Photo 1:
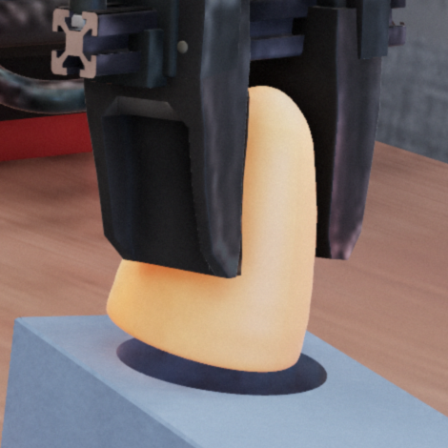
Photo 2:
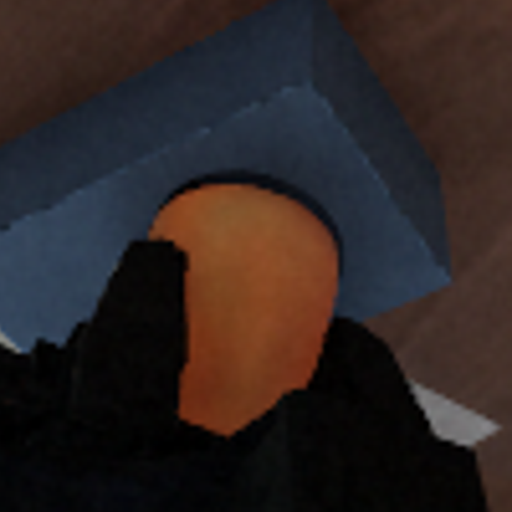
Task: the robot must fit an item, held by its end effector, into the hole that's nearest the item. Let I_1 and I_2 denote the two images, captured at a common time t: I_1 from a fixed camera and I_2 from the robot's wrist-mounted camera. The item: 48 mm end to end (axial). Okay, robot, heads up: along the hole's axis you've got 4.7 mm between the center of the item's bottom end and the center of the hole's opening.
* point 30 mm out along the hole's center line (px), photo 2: (233, 362)
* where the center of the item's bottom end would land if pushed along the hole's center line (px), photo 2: (244, 233)
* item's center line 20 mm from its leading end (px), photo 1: (230, 232)
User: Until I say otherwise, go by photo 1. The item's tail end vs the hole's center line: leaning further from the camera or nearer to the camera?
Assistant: nearer
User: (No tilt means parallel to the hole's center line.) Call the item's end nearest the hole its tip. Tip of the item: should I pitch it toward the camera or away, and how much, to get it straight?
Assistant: Toward, 2°
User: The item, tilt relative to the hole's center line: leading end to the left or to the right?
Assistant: left
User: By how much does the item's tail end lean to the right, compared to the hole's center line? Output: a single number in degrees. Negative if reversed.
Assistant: 8
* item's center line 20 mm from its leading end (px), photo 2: (231, 334)
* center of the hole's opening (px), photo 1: (222, 362)
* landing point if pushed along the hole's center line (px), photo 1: (198, 359)
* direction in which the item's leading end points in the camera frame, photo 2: [0.08, -0.62, 0.78]
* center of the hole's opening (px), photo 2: (245, 251)
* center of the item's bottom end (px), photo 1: (201, 335)
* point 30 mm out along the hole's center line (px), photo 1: (242, 203)
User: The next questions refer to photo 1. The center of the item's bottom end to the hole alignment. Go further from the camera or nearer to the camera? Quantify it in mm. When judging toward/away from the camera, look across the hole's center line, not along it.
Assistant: 0.0 mm
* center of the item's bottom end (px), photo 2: (242, 249)
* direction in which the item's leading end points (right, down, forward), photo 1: [-0.27, 0.91, 0.31]
